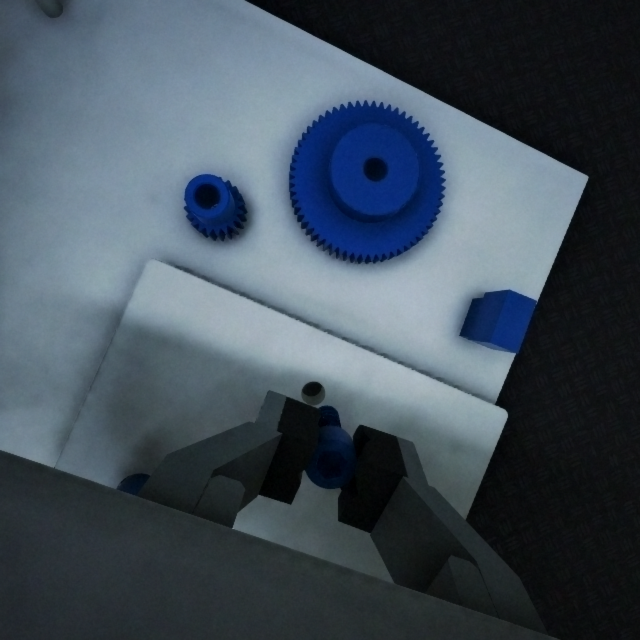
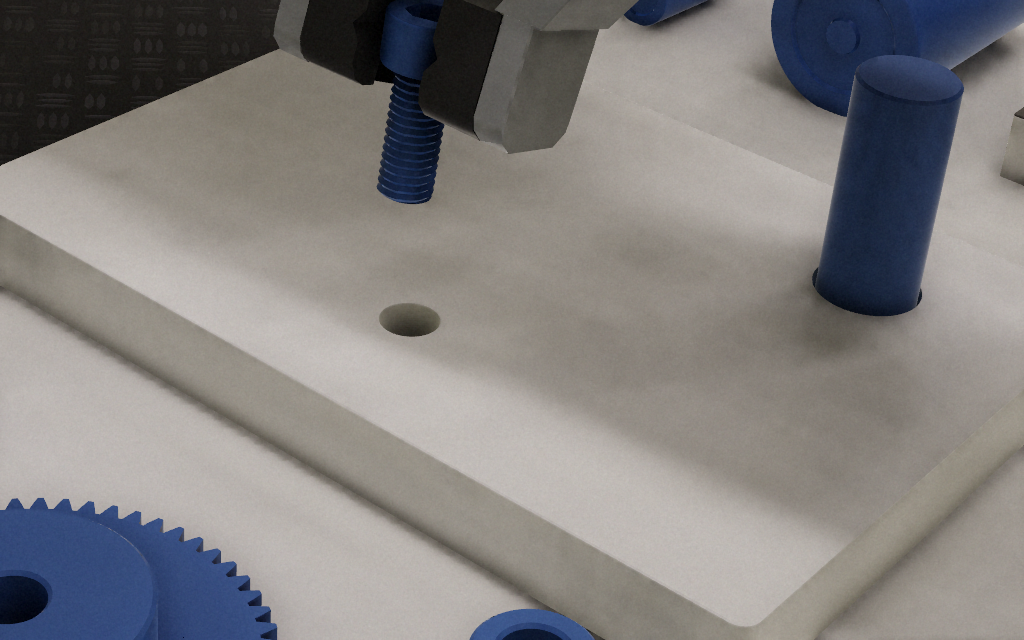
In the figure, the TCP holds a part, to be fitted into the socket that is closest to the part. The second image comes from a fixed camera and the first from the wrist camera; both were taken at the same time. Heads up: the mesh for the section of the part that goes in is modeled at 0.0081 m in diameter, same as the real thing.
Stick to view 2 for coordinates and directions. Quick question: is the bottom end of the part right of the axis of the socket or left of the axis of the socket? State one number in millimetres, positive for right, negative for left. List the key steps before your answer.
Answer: Leading end at (404, 192), socket at (409, 318)
Gap along the axis ≈ 19.2 mm
Pushed straight in, it lands at (397, 304)
Its miss has a component of 12.7 px left
Scale that way ≈ 6.75 px/mm
Offset = 12.7 / 6.75 = 1.9 mm
Final answer: -1.9
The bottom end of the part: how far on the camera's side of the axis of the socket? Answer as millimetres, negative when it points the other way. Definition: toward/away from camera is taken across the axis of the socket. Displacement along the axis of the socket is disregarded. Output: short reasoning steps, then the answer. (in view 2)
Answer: View 2: leading end at (404, 192), socket at (409, 318)
View 1: leading end at (326, 416), socket at (313, 393)
Let g be the gap along the axis, d the offset away from view 2's camera, and s the offset to the right in view 2
s ≈ -1.9 mm
In view 2 it looks 18.1 mm out along the axis: 0.84 g + 0.54 d = 18.1
In view 1 it looks 8.2 mm out along the axis: 0.24 g + 0.97 d + 0.01 s = 8.2
Solving: g = 19.1 mm, d = 3.7 mm
Final answer: -3.7
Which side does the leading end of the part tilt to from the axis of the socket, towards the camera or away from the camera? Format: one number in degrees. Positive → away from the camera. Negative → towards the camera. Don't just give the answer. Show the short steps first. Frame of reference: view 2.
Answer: If it were straight, the part would be seen about 60° from end-on
It's seen about 65° from end-on
Its tail end leans 65 - 60 = 5° away from the camera, so its leading end points towards the camera
Final answer: -5
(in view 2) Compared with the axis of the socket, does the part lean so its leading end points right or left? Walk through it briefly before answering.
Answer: Leading end at (404, 192)
20 mm back along its center line: (424, 64)
If it were straight, that would be at (411, 67)
The difference has a component of 12.6 px right
At about 7.19 px/mm, that's 12.6 / 7.19 = 1.8 mm
Its tail end leans asin(1.8 / 20) = 5° that way, so its leading end points left
Final answer: Left
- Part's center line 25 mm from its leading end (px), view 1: (330, 458)
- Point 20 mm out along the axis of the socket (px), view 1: (317, 408)
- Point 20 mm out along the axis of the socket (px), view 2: (417, 201)
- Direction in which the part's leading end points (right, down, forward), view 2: [-0.17, 0.87, 0.47]
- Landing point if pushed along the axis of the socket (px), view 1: (320, 401)
